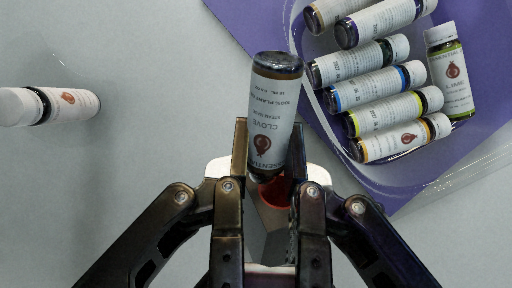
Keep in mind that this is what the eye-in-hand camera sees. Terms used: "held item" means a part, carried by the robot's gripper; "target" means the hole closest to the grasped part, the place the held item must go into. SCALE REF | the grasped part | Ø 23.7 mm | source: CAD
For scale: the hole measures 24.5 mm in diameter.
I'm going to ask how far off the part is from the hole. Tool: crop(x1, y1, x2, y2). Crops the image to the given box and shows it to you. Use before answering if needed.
crop(80, 0, 350, 270)
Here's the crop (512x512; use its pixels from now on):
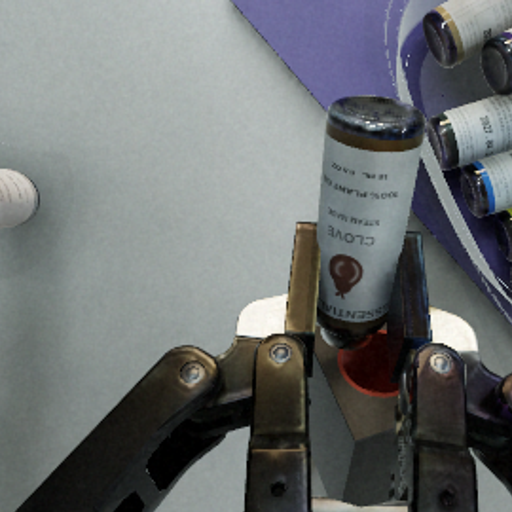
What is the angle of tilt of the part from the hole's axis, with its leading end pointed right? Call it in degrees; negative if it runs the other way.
1
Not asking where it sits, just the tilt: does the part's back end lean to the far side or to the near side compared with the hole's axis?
Far side
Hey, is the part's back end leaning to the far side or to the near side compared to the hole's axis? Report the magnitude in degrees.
Far side, 9°
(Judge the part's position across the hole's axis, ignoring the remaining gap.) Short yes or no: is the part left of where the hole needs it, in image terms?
Yes
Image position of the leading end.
[346, 332]
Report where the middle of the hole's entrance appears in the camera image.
[378, 361]
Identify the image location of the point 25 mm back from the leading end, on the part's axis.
[355, 266]
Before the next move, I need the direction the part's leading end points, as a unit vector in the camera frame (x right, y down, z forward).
[-0.09, 0.82, 0.57]
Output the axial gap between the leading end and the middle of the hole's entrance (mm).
13.8 mm
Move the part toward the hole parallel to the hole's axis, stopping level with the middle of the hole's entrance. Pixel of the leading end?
[342, 359]
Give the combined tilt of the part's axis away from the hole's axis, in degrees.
9°
